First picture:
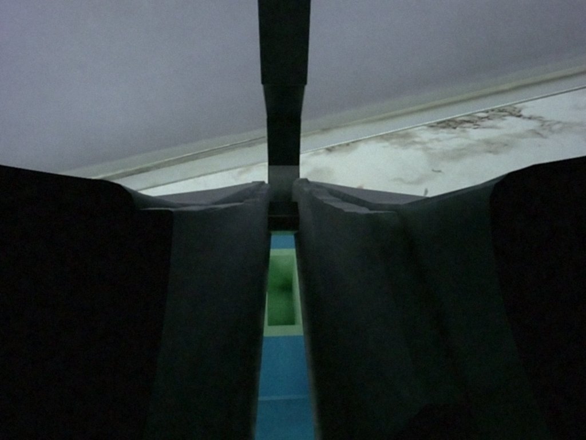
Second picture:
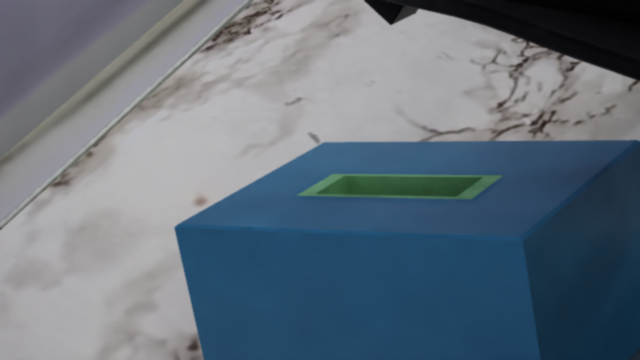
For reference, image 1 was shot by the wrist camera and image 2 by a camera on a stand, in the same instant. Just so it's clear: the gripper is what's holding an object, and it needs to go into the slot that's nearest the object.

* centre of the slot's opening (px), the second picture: x=397, y=185
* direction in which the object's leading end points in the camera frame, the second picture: [0.19, 0.94, 0.29]
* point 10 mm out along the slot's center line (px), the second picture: x=390, y=142
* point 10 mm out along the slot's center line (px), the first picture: x=282, y=270
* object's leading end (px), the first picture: x=283, y=235
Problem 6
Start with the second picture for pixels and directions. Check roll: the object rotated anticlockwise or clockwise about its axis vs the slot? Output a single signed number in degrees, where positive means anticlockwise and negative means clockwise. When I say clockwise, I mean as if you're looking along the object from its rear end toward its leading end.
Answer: -2
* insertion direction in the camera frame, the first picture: [-0.04, 0.77, 0.64]
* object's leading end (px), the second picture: x=403, y=19
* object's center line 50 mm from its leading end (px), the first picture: x=284, y=70
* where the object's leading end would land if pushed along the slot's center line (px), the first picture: x=281, y=304
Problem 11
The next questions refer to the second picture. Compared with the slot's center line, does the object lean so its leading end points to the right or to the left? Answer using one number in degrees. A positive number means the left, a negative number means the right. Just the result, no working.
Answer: -1
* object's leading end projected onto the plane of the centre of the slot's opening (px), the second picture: x=431, y=186
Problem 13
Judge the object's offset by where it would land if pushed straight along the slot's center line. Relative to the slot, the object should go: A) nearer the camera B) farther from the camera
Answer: B
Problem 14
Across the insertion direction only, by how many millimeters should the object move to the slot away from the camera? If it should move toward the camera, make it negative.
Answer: +5.1 mm
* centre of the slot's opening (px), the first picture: x=282, y=286
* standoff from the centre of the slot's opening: 37.3 mm
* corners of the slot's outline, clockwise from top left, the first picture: x=267, y=255, x=294, y=255, x=300, y=324, x=267, y=326
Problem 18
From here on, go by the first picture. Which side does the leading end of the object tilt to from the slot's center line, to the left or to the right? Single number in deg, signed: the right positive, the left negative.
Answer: +1
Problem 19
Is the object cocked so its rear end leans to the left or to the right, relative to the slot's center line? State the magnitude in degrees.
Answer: left, 1°
